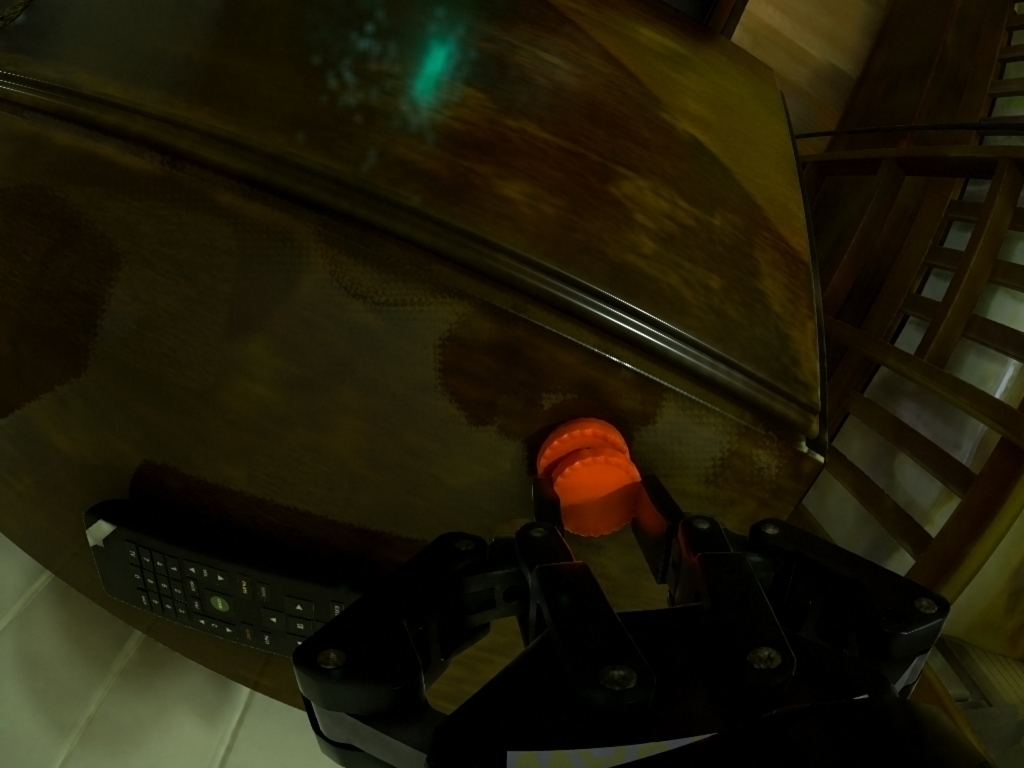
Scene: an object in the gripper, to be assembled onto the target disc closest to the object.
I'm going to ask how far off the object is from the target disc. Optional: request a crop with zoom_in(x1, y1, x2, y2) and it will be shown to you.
zoom_in(480, 390, 680, 590)
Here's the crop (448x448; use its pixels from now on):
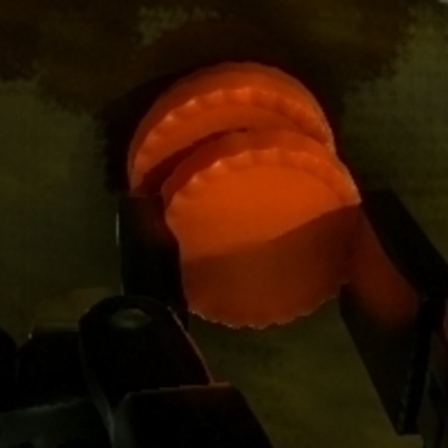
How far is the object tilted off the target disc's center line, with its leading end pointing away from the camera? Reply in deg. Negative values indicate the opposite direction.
-1
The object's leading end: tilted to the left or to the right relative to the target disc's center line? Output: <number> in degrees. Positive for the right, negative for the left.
1
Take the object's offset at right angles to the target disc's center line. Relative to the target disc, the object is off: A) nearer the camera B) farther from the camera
B
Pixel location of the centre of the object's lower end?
[255, 219]
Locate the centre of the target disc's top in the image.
[234, 184]
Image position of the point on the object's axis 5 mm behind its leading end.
[260, 237]
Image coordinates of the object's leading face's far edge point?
[278, 298]
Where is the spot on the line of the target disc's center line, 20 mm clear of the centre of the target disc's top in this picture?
[255, 256]
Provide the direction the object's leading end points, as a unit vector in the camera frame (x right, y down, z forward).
[0.00, -0.35, 0.94]
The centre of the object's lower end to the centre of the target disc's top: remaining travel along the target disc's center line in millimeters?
2 mm
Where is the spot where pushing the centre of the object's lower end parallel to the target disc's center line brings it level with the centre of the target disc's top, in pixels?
[254, 214]
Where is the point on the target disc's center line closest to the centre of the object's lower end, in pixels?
[236, 189]
